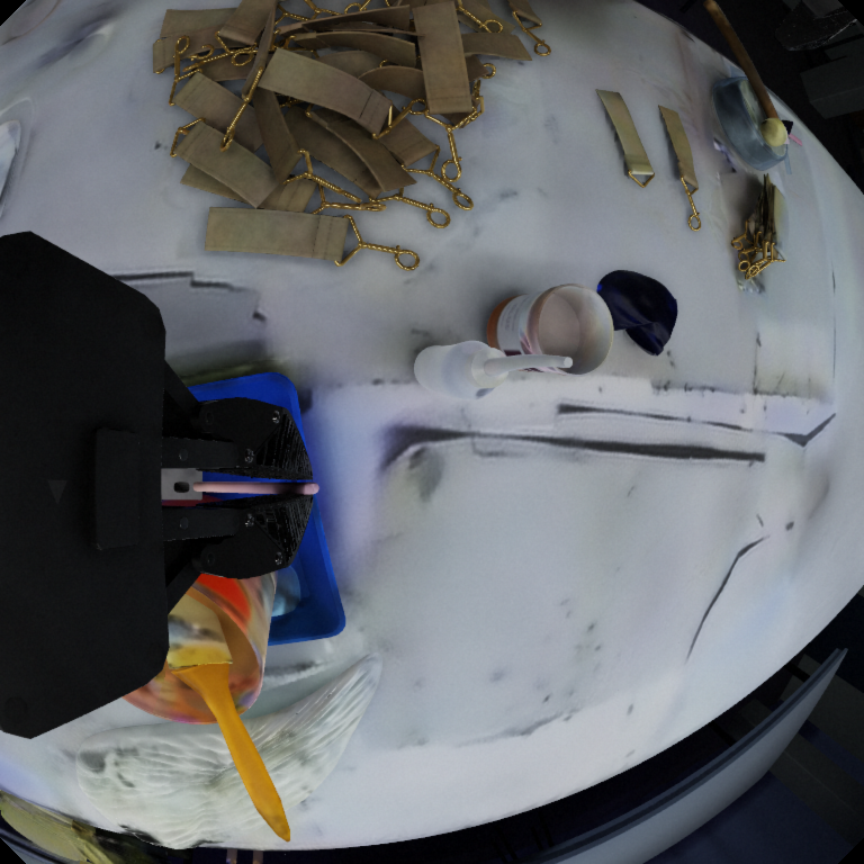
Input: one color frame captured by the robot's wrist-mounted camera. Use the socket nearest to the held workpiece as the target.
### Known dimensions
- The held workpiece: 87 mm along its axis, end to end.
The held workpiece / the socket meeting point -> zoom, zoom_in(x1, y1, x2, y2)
zoom_in(150, 410, 270, 530)
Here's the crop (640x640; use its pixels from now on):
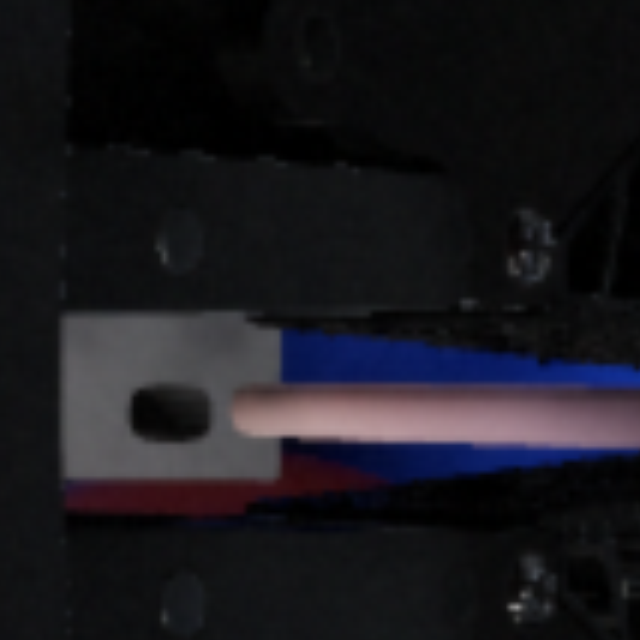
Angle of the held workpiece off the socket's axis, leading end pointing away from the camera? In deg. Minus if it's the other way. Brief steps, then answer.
Leading end at (263, 409)
50 mm back along its center line: (571, 415)
If it were straight, that would be at (589, 430)
The difference has a component of 18.2 px towards the camera
At about 6.66 px/mm, that's 18.2 / 6.66 = 2.7 mm
Its back end leans asin(2.7 / 50) = 3° that way, so its leading end points away from the camera
So: 3
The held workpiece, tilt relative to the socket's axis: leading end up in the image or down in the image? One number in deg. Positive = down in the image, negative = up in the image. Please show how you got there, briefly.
Leading end at (263, 409)
50 mm back along its center line: (571, 415)
If it were straight, that would be at (589, 430)
The difference has a component of 13.8 px up in the image
At about 10.35 px/mm, that's 13.8 / 10.35 = 1.3 mm
Its back end leans asin(1.3 / 50) = 1° that way, so its leading end points down in the image
So: 1
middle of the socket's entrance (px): (171, 413)
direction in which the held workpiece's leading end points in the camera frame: [-0.94, 0.07, 0.34]
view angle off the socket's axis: 38°
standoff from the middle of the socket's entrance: 14.6 mm
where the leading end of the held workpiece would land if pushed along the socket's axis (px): (185, 403)
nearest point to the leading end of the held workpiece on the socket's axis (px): (249, 419)
